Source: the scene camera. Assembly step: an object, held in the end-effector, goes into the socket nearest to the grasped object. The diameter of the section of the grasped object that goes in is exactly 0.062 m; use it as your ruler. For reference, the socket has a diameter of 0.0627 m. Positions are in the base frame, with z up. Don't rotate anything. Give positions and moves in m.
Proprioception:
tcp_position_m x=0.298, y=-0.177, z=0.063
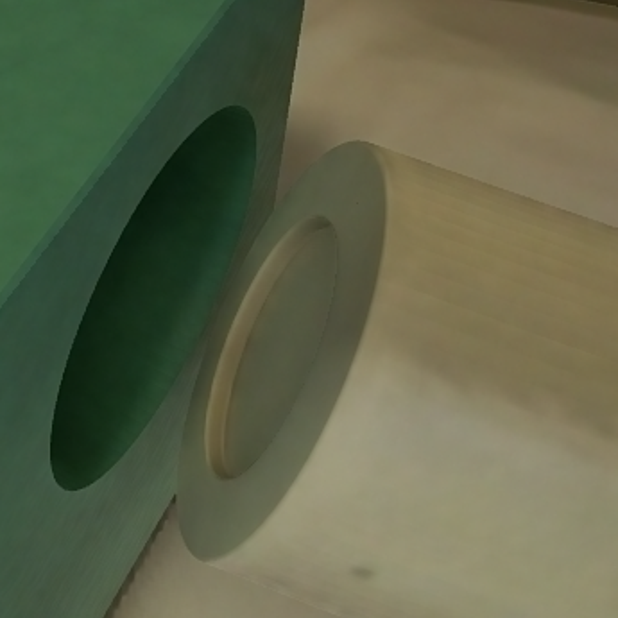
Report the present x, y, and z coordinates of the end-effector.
x=0.298, y=-0.177, z=0.063
